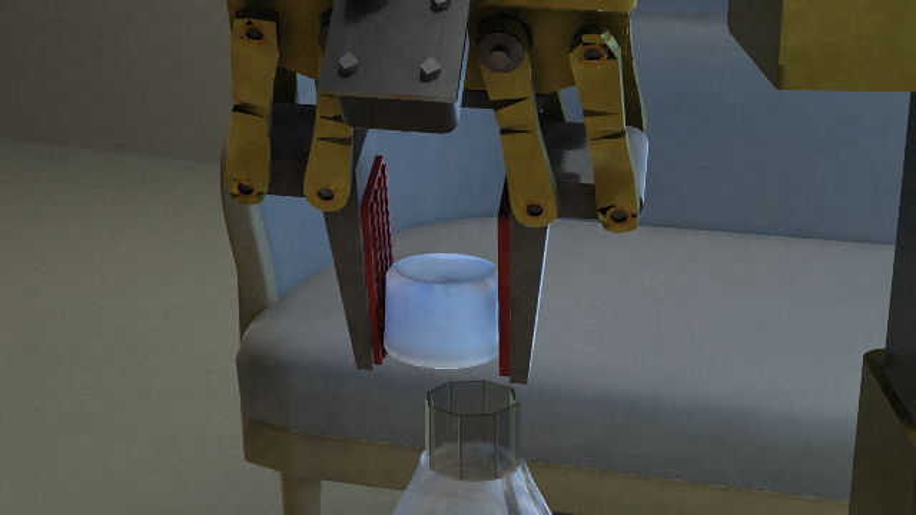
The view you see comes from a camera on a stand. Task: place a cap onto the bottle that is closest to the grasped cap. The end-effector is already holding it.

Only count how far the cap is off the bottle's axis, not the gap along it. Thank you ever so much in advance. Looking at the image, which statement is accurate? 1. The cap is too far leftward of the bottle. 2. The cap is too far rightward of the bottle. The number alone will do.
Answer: 1
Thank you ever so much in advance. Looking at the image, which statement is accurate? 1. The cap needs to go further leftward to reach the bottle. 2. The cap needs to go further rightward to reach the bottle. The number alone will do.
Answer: 2
